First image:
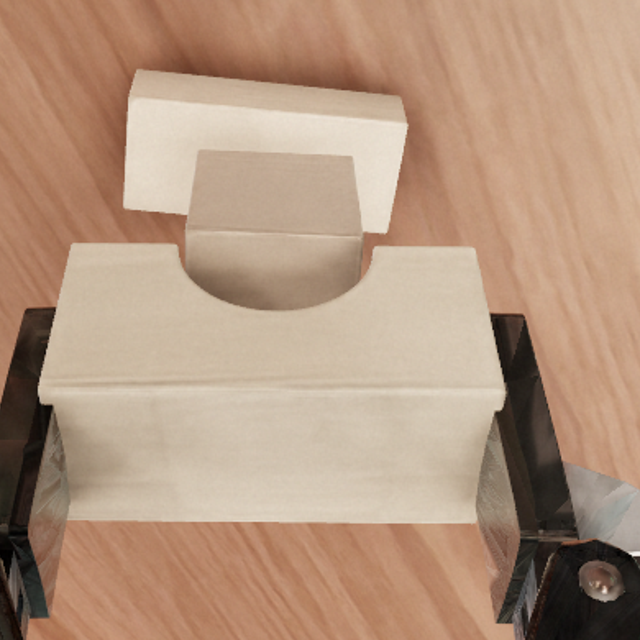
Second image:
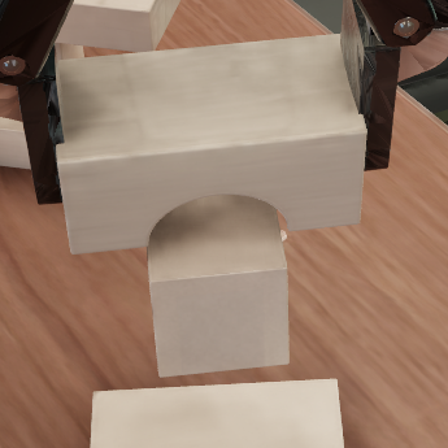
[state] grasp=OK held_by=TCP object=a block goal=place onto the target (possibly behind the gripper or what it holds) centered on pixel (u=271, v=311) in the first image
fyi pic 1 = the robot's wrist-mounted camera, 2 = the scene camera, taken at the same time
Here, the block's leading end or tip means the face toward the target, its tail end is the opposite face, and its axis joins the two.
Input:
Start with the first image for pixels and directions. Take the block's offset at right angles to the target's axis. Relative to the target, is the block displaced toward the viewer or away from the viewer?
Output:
Toward the viewer

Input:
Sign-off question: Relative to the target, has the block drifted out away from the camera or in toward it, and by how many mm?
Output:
In toward the camera, 4.8 mm

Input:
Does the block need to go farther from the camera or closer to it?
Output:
Farther from the camera, by 4.8 mm.

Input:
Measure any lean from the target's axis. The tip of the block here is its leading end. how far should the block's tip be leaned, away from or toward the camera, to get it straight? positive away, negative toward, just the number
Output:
+9°
